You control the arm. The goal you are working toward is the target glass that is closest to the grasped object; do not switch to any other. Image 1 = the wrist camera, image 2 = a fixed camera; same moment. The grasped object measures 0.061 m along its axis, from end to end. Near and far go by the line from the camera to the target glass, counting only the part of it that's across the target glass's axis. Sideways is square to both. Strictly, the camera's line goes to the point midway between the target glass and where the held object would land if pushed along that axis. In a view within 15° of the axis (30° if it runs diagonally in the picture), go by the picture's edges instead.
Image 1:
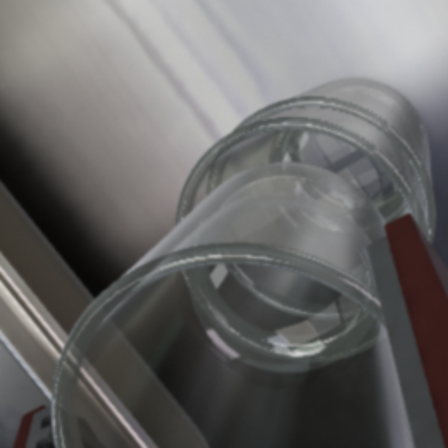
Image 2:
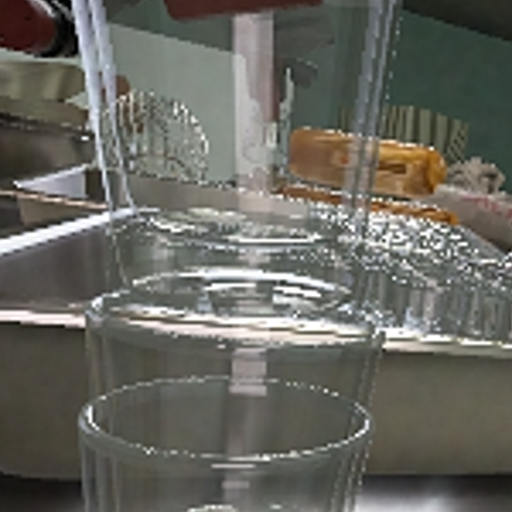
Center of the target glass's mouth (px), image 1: [296, 246]
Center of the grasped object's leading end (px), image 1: [290, 257]
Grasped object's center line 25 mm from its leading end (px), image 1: [275, 315]
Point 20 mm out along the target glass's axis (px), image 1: [271, 286]
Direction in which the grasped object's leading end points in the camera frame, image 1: [0.11, -0.28, 0.95]
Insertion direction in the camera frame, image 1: [0.23, -0.26, 0.94]
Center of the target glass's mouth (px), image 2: [249, 314]
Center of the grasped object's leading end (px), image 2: [249, 291]
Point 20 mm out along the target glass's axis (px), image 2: [259, 212]
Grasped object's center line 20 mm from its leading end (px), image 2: [248, 187]
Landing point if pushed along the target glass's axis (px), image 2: [247, 313]
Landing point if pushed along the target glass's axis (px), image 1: [295, 249]

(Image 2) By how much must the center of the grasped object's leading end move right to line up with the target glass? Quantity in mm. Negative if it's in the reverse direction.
0.5

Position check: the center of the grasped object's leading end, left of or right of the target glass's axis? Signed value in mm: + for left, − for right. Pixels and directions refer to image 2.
0.5

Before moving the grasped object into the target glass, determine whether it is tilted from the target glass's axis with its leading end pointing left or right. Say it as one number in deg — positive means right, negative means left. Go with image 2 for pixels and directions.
5

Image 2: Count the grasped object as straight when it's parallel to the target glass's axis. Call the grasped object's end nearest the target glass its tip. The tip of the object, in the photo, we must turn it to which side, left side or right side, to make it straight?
left

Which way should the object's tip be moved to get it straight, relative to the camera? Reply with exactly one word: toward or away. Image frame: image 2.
toward

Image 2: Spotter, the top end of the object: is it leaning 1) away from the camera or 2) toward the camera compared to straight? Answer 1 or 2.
2
